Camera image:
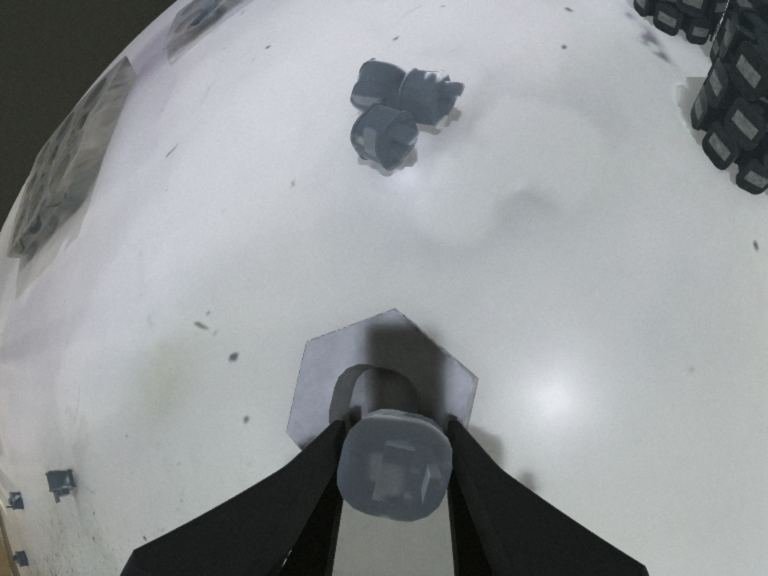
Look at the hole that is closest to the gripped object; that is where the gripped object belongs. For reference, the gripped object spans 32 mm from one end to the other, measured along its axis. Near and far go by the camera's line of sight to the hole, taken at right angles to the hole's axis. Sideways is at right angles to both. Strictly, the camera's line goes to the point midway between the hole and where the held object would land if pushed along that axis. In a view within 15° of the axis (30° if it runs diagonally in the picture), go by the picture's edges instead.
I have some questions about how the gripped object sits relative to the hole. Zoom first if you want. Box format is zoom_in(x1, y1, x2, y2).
zoom_in(290, 310, 540, 560)
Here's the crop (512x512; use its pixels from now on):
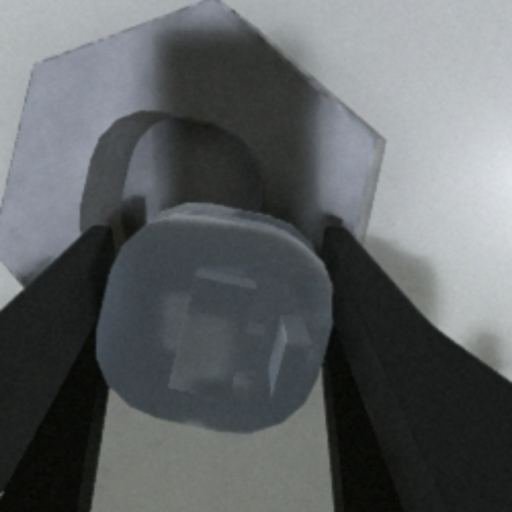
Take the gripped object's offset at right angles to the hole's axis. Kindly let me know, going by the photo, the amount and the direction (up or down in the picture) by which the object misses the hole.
Down, 18.4 mm
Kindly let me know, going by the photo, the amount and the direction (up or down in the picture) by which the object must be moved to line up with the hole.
Up, 18.4 mm
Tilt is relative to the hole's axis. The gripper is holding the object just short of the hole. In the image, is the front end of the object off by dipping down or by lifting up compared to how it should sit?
up
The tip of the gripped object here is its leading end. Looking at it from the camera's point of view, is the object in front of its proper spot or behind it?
front
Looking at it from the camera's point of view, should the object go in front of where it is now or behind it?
behind
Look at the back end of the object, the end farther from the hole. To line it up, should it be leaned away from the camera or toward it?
Away
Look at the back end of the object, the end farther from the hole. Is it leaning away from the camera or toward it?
Toward it
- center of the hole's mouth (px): (167, 205)
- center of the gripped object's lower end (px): (219, 298)
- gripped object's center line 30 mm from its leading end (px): (210, 350)
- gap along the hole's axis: 8.3 mm
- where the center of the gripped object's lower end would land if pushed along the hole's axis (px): (232, 289)
